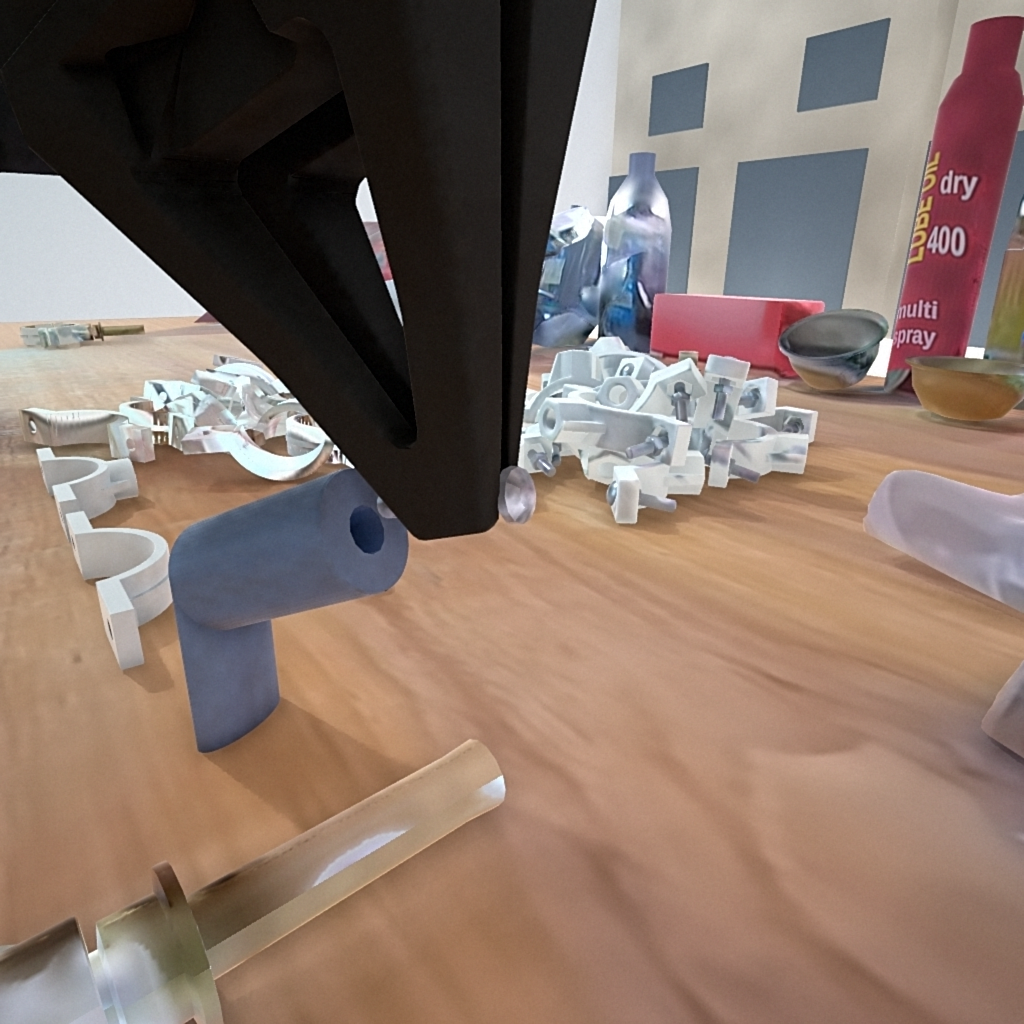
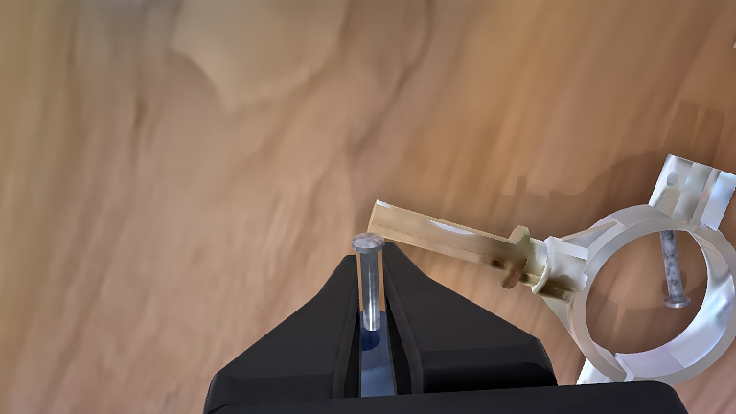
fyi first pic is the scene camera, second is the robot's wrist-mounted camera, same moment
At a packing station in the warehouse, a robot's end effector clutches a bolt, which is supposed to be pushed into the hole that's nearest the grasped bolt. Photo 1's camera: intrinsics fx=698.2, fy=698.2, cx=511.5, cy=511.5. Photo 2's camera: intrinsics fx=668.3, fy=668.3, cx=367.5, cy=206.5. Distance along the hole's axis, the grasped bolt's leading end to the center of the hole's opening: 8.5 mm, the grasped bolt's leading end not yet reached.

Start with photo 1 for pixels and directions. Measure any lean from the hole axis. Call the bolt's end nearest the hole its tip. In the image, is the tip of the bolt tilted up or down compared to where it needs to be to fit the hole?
up

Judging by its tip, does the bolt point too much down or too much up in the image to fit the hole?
up

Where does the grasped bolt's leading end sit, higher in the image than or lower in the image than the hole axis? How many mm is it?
Higher, 3.1 mm

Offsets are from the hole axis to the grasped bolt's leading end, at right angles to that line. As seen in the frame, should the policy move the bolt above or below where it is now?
Below

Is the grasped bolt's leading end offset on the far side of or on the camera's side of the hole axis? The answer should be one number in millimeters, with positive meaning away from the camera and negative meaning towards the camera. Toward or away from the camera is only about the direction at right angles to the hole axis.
-3.5

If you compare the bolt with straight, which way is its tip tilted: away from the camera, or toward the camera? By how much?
Away from the camera, 6 degrees

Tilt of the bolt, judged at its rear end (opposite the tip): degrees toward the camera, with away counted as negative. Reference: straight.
6°
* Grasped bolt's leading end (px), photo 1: (386, 504)
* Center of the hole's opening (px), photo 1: (367, 529)
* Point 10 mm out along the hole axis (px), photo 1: (411, 516)
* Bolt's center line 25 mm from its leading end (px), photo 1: (511, 496)
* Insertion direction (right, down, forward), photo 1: [-0.85, 0.24, 0.48]
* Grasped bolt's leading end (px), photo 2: (372, 325)
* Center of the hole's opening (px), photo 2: (365, 338)
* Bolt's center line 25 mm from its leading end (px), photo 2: (368, 245)
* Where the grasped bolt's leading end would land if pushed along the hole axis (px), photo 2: (377, 346)
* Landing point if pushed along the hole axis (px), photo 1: (349, 516)

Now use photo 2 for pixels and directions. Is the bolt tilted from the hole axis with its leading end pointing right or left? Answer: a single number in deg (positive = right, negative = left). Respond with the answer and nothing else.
-9
